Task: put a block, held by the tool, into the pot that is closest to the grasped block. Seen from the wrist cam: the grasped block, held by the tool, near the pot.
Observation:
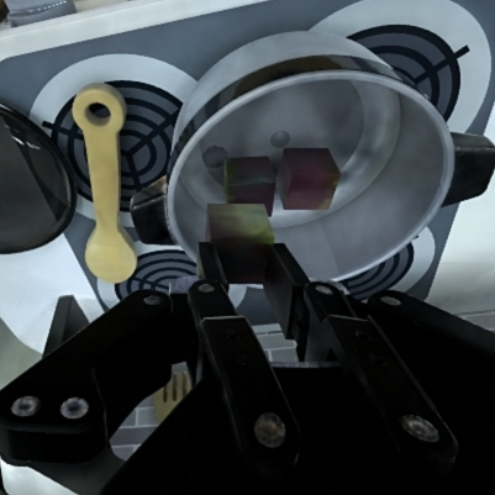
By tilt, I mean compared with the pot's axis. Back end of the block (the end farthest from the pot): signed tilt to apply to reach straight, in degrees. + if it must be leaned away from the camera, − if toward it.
8°
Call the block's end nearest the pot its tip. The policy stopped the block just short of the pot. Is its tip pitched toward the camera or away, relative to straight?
Its tip is pitched away from the camera.
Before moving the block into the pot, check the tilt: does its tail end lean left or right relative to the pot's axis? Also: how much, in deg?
right, 2°
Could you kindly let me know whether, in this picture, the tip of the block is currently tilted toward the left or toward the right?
The tip is tilted toward the left.
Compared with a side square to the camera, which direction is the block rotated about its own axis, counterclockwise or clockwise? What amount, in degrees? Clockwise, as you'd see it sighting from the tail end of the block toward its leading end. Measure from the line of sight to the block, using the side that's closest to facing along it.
clockwise, 13°
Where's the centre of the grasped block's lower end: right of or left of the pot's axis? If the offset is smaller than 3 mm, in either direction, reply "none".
left
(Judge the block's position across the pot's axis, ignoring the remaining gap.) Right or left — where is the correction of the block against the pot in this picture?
Right
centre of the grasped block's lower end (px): (233, 226)
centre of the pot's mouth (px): (303, 205)
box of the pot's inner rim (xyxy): [173, 80, 446, 287]
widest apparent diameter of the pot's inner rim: 280 px
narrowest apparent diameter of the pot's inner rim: 196 px
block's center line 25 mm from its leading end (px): (239, 261)
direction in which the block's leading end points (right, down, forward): [0.03, -0.57, 0.82]
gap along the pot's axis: 0.006 m
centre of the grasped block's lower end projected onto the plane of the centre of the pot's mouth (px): (231, 218)
